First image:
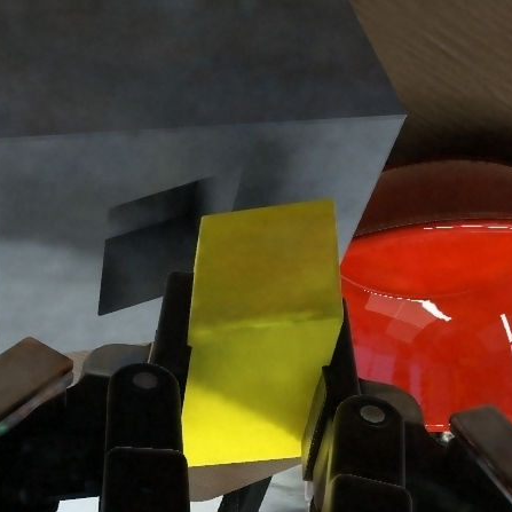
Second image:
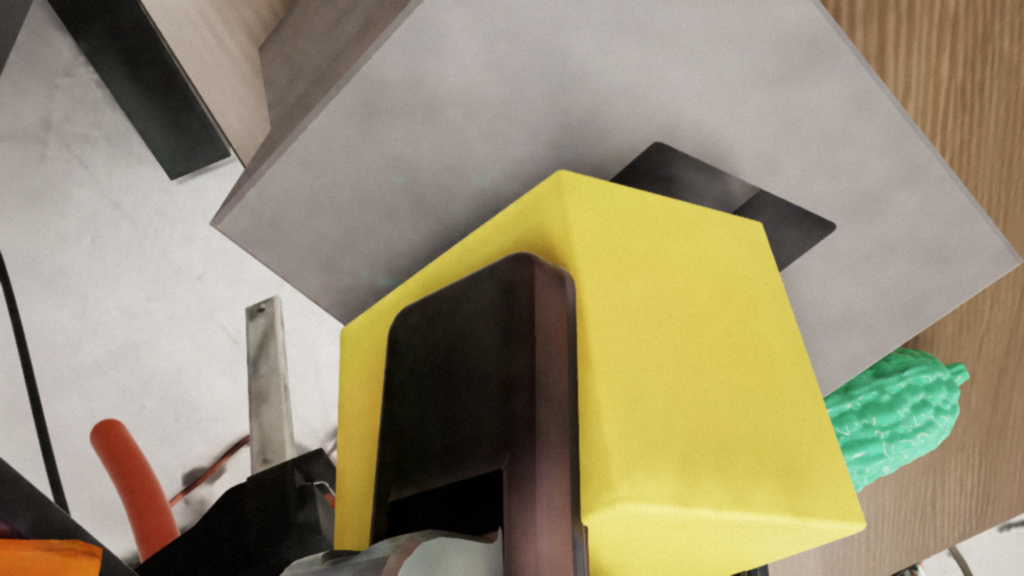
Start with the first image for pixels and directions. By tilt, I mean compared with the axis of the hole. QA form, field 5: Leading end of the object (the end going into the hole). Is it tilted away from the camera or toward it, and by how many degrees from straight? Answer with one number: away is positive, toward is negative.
19°

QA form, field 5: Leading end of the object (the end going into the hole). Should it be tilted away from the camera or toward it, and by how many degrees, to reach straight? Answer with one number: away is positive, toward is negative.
-19°

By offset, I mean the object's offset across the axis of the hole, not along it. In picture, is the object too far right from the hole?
Yes

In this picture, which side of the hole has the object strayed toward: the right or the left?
It has strayed toward the right.

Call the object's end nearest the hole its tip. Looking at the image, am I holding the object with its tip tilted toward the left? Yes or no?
No
